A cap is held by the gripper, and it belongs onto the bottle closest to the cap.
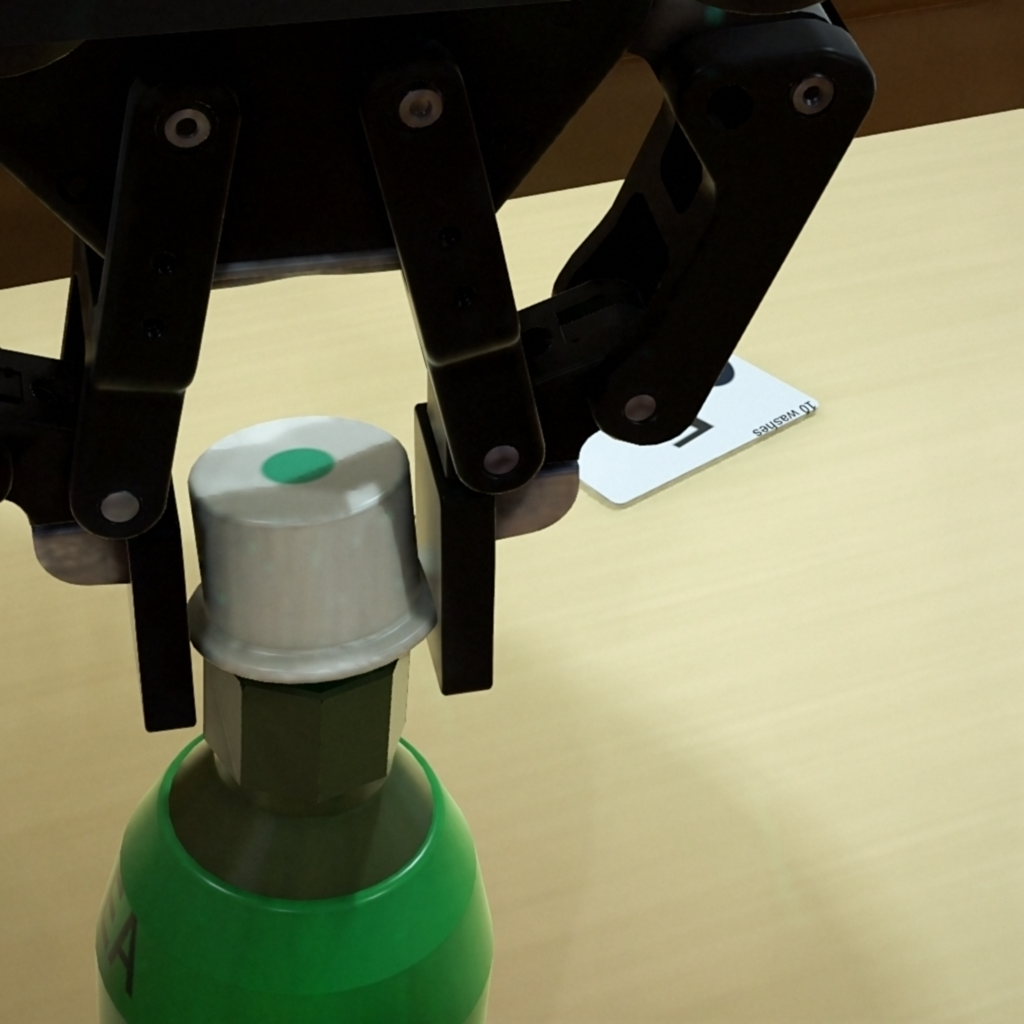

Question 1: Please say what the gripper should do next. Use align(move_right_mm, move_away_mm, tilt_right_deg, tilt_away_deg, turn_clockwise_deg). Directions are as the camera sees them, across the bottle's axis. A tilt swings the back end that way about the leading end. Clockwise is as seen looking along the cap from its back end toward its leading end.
align(-0.7, 2.1, 8, -9, 0)
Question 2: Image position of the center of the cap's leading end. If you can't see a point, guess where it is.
(315, 613)
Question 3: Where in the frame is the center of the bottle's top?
(309, 628)
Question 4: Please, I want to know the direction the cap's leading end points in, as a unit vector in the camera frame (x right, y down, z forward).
[0.07, 0.87, 0.49]
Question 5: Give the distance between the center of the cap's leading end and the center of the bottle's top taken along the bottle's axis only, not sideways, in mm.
4.6 mm
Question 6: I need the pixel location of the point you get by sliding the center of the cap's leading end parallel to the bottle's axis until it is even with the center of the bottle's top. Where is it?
(314, 638)
